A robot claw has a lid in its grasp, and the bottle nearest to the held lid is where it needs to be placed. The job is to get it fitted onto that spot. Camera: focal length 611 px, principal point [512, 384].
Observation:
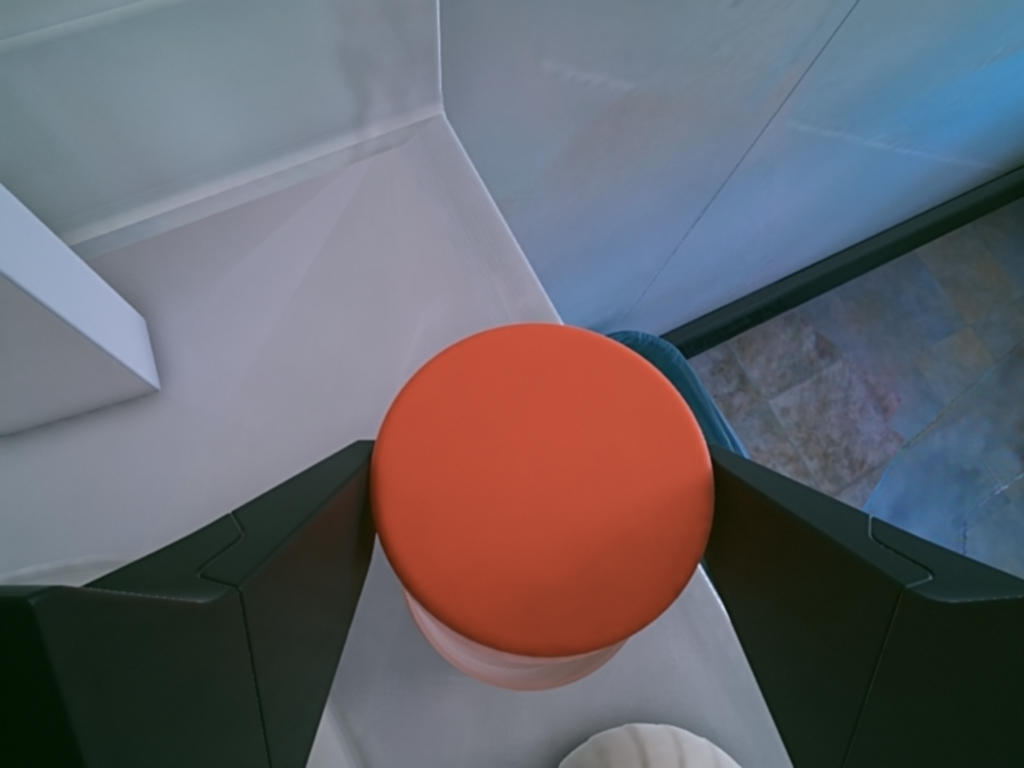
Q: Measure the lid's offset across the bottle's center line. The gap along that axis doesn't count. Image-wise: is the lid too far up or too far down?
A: Too far up

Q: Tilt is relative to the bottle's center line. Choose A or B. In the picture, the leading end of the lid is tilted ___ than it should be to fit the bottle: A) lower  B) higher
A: A

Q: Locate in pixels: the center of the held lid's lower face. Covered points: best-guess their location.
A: [535, 497]

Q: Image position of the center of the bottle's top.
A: [529, 551]

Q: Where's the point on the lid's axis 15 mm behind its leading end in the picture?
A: [542, 472]

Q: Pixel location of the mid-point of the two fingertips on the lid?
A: [529, 469]

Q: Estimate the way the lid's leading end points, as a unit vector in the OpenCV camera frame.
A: [-0.04, 0.44, 0.90]

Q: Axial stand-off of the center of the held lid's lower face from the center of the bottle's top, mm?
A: Can't tell exactly when looking along the axis: about 0 to 9 mm. A look from the side would help.

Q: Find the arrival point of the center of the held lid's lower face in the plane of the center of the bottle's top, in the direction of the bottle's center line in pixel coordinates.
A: [530, 501]

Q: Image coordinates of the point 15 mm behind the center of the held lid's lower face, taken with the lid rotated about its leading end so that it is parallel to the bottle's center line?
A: [548, 488]

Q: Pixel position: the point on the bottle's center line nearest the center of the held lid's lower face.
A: [534, 551]
